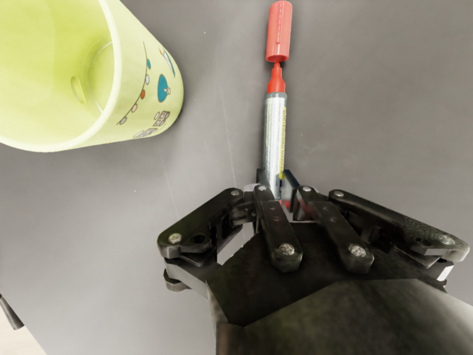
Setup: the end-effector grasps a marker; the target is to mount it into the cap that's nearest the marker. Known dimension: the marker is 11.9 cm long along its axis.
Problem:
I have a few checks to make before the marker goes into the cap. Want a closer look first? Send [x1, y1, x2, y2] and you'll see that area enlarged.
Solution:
[220, 30, 320, 130]
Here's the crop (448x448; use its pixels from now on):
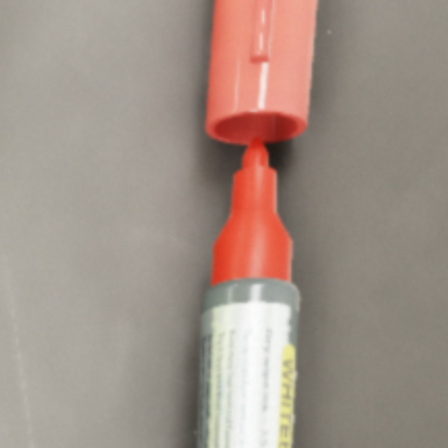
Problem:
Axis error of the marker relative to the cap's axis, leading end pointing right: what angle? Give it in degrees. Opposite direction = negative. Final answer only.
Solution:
-2
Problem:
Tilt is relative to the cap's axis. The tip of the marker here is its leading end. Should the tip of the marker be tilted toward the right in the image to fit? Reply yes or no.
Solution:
yes
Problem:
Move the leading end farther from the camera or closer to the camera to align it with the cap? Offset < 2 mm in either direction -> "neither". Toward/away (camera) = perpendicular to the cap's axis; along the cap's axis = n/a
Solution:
neither
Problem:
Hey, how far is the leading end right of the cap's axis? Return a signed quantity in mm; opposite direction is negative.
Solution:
0.3
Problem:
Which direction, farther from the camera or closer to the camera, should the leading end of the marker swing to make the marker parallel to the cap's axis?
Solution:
Closer
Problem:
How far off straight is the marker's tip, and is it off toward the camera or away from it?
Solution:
8°, away from the camera
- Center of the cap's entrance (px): (255, 129)
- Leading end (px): (256, 137)
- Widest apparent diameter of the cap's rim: 85 px
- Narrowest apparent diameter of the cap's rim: 28 px
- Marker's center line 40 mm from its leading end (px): (247, 368)
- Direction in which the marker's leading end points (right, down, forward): [0.01, -0.99, -0.14]
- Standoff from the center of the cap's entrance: 1.5 mm
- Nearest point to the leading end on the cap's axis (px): (254, 138)
